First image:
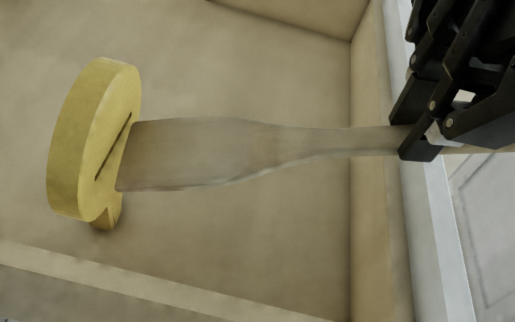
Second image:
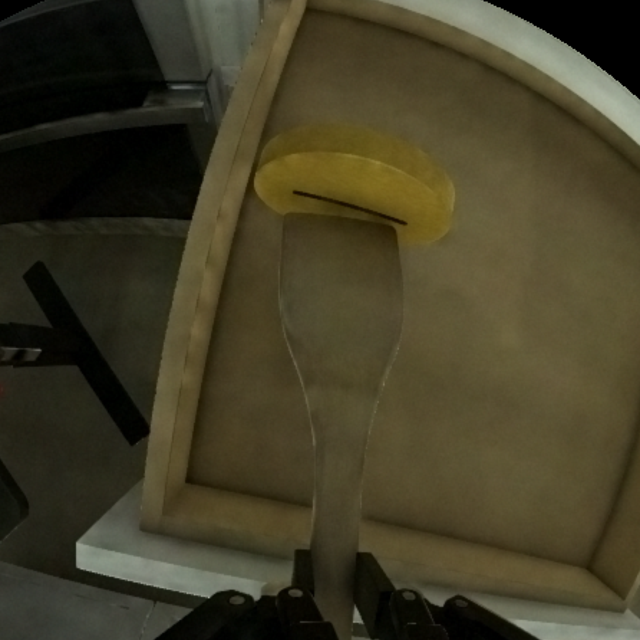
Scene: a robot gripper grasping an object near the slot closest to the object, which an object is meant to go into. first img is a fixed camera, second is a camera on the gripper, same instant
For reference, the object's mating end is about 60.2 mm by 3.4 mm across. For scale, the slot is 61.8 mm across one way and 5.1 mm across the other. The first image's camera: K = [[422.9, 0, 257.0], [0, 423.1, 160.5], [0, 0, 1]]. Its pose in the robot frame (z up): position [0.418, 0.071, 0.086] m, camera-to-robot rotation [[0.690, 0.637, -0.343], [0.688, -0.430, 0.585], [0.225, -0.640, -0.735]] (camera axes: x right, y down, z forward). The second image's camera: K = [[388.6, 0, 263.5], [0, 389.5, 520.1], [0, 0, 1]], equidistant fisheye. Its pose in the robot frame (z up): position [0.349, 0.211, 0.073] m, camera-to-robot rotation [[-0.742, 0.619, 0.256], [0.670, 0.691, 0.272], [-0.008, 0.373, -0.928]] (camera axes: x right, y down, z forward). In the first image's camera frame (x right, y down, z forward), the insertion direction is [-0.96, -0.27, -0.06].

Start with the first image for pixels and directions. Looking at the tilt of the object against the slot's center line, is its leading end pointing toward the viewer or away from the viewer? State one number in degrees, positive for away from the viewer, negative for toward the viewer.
8
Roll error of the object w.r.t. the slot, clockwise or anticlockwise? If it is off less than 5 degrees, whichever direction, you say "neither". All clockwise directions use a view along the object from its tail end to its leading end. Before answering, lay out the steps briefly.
Across its leading end, its midline runs from (113, 188) to (130, 125)
Matched to the slot, that would run from (112, 187) to (131, 126)
So it's rolled about 2° anticlockwise
Answer: neither
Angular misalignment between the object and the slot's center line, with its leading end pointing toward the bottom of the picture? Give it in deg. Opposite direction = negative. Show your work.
Leading end at (122, 154)
50 mm back along its center line: (199, 150)
If it were straight, that would be at (198, 175)
The difference has a component of 23.9 px toward the top of the picture
At about 1.55 px/mm, that's 23.9 / 1.55 = 15.4 mm
Its tail end leans asin(15.4 / 50) = 18° that way, so its leading end points toward the bottom of the picture
Answer: 18
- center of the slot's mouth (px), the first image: (114, 144)
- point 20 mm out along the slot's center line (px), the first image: (145, 152)
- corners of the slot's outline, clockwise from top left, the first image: (131, 110), (131, 115), (94, 182), (94, 177)
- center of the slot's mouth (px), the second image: (351, 206)
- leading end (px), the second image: (340, 217)
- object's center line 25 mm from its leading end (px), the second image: (342, 252)
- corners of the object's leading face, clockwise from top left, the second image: (289, 210), (391, 223), (390, 226), (288, 213)
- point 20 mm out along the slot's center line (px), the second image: (344, 237)
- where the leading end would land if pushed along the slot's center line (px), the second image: (343, 207)
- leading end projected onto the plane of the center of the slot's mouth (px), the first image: (112, 152)
